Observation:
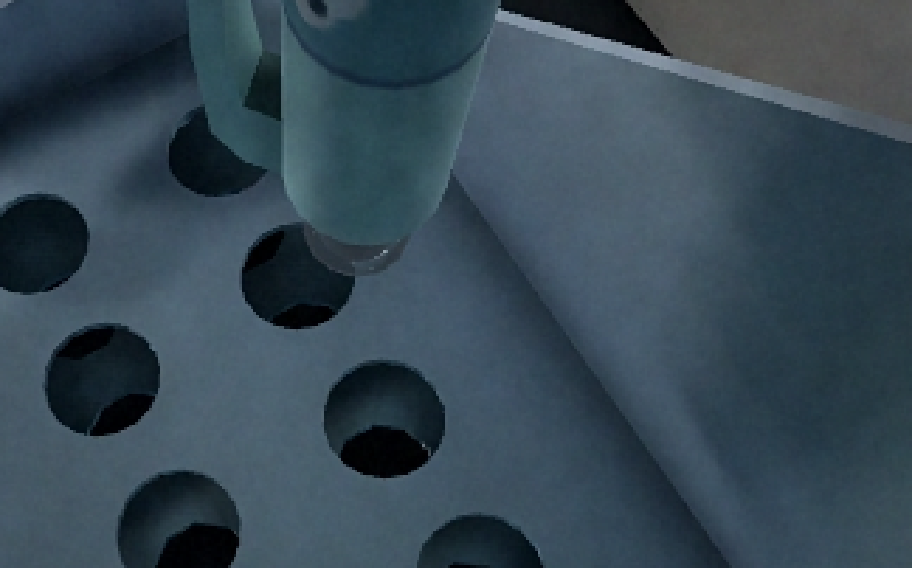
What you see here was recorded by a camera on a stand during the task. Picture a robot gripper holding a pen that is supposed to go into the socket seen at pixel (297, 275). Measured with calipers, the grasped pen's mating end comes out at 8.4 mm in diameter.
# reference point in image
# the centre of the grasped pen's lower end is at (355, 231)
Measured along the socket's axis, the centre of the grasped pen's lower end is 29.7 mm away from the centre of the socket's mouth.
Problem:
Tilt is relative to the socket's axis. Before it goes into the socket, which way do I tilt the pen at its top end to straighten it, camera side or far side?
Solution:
Far side
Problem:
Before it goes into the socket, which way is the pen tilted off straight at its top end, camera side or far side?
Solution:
Camera side
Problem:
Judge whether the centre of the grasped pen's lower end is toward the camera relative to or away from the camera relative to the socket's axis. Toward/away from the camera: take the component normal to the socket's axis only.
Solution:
Toward
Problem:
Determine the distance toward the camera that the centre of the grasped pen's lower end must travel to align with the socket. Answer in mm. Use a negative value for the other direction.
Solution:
-9.8
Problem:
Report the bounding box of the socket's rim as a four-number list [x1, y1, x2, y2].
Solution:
[240, 224, 354, 329]
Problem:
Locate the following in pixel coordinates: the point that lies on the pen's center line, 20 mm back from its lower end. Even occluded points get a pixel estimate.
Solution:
(371, 125)
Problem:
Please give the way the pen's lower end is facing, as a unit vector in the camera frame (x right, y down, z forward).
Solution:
[0.03, 0.38, 0.92]
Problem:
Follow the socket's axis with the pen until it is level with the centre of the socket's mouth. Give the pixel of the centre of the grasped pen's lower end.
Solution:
(356, 363)
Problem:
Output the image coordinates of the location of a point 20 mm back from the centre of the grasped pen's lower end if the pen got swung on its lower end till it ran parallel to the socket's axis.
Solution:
(354, 96)
